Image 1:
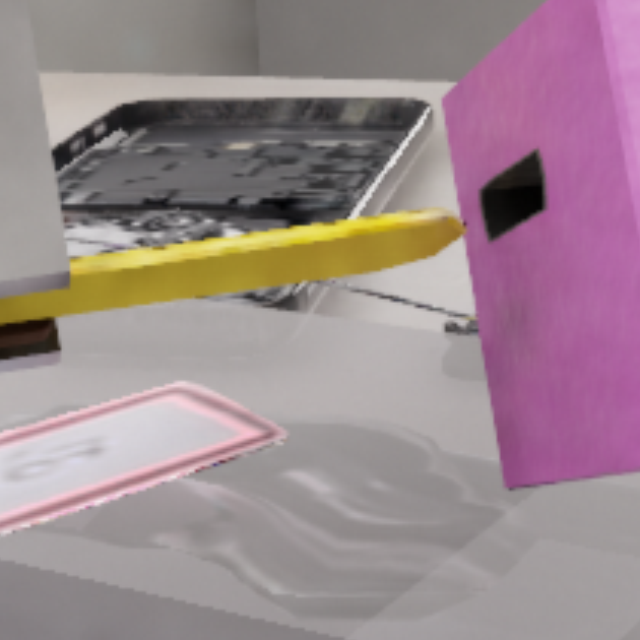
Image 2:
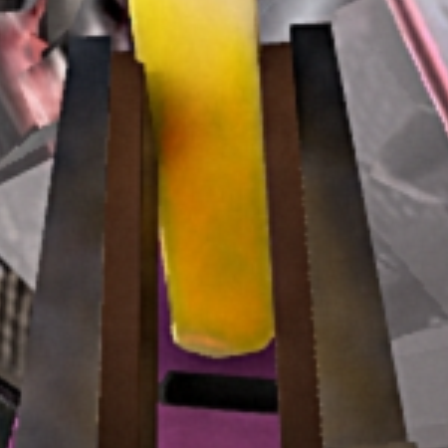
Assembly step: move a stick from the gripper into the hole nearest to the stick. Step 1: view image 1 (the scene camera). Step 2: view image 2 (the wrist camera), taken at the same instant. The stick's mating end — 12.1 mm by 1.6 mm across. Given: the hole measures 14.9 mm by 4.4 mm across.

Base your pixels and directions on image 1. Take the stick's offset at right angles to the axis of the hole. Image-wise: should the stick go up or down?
Up
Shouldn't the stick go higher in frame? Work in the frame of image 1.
Yes
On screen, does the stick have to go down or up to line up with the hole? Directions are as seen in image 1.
Up
